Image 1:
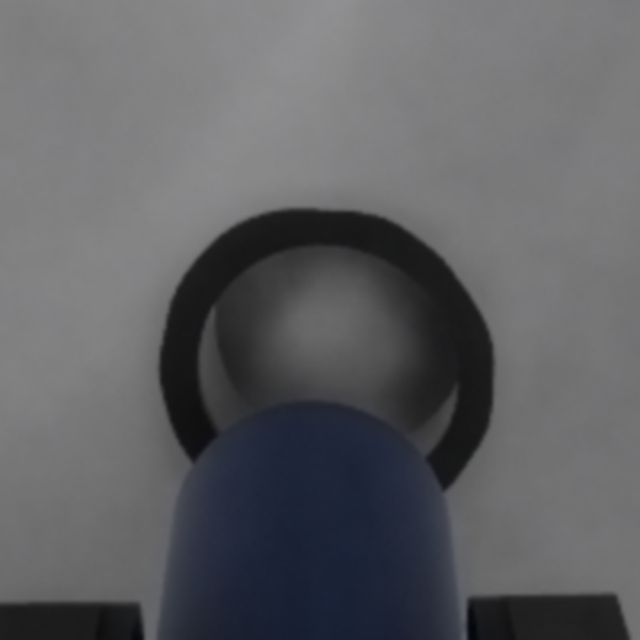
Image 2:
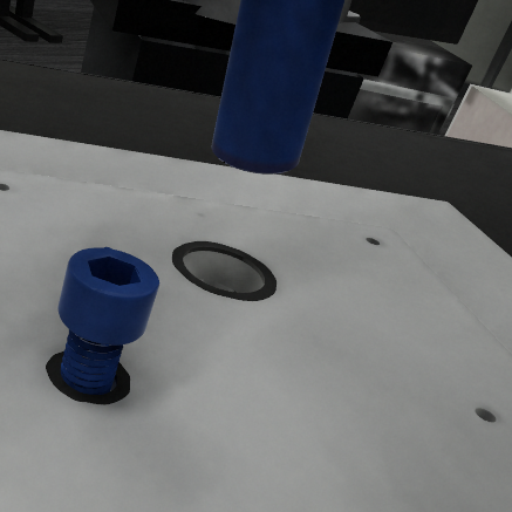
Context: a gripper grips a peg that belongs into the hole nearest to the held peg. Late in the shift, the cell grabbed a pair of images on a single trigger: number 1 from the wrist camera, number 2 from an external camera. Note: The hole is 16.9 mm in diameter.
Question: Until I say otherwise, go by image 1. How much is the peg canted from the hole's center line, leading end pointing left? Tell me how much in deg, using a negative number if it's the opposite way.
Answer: 5

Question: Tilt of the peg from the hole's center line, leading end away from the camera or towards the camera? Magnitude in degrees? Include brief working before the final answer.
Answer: If it were straight, the peg would be seen about 25° from end-on
It's seen about 19° from end-on
Its rear end leans 25 - 19 = 6° towards the camera, so its leading end points away from the camera
=> 6° away

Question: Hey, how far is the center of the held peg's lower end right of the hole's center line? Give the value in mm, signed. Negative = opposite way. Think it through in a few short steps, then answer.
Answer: Leading end at (311, 538), hole at (327, 373)
Gap along the axis ≈ 24.7 mm
Pushed straight in, it lands at (356, 375)
Its miss has a component of 28.0 px right
Scale that way ≈ 15.45 px/mm
Offset = 28.0 / 15.45 = 1.8 mm
=> 1.8
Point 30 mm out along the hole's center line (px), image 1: (266, 577)
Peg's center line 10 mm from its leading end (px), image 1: (310, 603)
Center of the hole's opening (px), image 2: (223, 268)
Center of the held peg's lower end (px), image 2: (254, 155)
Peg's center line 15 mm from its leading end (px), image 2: (273, 76)
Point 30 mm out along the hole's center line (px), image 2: (273, 130)
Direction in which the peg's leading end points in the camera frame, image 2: [-0.08, 0.80, 0.59]
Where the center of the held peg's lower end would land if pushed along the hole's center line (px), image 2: (214, 266)
